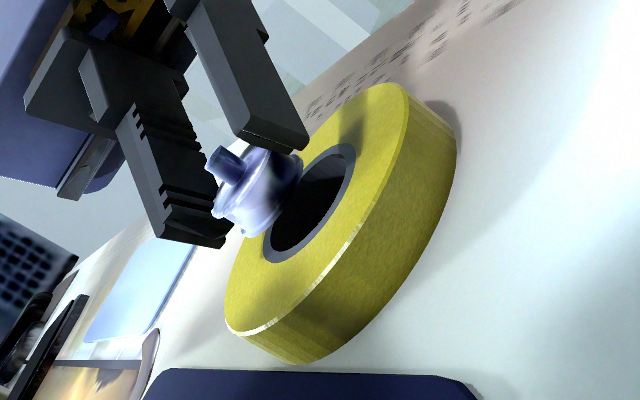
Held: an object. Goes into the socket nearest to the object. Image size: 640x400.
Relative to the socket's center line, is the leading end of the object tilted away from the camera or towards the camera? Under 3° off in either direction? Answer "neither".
neither
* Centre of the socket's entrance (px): (306, 201)
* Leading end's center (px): (272, 196)
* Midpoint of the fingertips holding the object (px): (231, 187)
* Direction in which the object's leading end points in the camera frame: [0.78, 0.52, 0.34]
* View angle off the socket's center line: 72.4°
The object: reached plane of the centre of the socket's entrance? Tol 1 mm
No
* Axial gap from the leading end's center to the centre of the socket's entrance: 7.1 mm
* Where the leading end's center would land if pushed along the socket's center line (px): (298, 213)
